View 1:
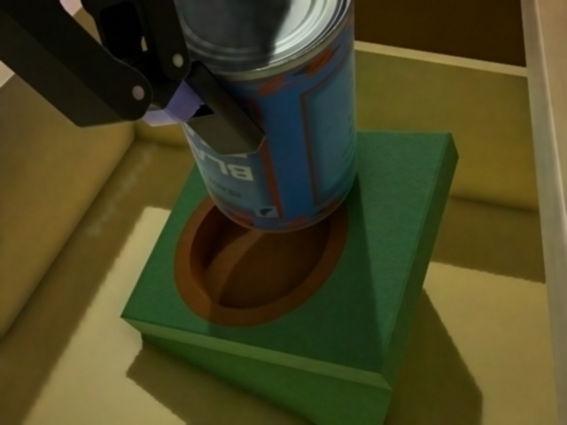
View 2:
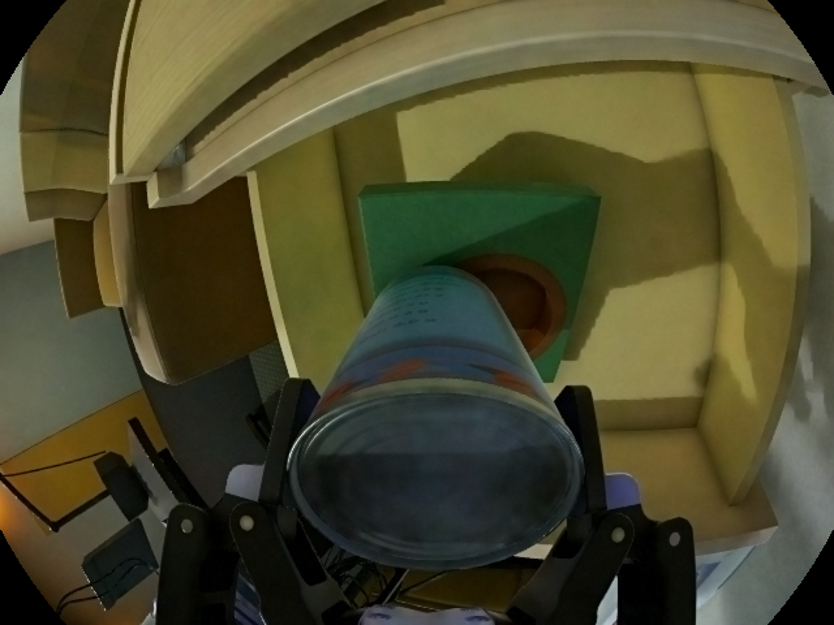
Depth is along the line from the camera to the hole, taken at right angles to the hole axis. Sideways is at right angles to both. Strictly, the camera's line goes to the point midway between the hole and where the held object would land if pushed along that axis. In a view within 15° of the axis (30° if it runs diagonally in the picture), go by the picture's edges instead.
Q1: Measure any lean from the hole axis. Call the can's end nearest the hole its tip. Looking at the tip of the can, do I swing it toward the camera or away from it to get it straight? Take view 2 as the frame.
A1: Toward
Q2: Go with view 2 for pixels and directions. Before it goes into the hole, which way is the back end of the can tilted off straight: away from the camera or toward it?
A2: The back end is tilted 18° toward the camera.
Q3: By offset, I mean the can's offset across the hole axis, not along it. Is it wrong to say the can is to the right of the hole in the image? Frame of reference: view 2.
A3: Yes
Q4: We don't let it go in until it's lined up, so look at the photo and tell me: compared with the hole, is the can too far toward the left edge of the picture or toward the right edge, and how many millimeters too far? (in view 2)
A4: Toward the left edge, 32 mm
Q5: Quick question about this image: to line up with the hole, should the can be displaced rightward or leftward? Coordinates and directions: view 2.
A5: It should be displaced rightward.
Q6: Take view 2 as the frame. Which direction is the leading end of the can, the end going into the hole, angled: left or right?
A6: left
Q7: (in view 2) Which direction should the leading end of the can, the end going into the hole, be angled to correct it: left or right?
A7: right
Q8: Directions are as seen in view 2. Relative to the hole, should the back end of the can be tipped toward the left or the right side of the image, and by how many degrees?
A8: Toward the left side, 3 degrees
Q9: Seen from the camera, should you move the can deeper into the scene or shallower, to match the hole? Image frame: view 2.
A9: Deeper
